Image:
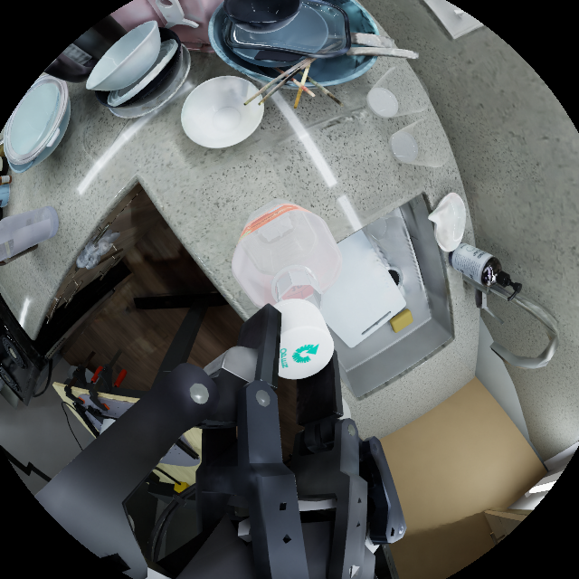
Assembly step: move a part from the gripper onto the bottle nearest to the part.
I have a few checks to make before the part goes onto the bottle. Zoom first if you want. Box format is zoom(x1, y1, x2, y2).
zoom(240, 260, 360, 380)
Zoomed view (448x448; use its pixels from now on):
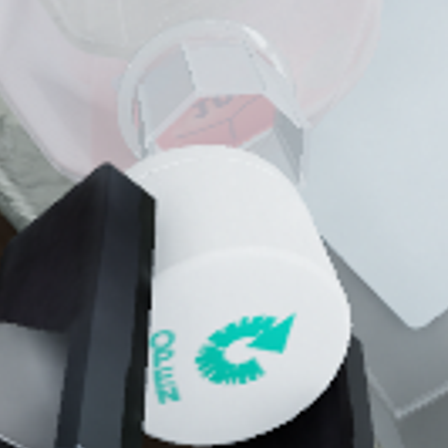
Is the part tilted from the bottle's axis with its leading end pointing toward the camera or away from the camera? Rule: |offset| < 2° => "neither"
neither
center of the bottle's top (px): (229, 162)
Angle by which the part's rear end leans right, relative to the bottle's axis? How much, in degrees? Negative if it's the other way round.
5
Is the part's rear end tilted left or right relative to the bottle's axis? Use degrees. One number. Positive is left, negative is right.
-5
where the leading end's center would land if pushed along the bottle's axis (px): (176, 179)
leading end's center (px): (192, 251)
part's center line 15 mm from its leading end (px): (216, 317)
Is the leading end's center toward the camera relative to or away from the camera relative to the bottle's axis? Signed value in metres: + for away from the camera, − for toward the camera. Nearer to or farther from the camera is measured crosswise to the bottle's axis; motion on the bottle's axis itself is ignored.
0.000
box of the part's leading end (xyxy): [72, 143, 305, 344]
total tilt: 5°
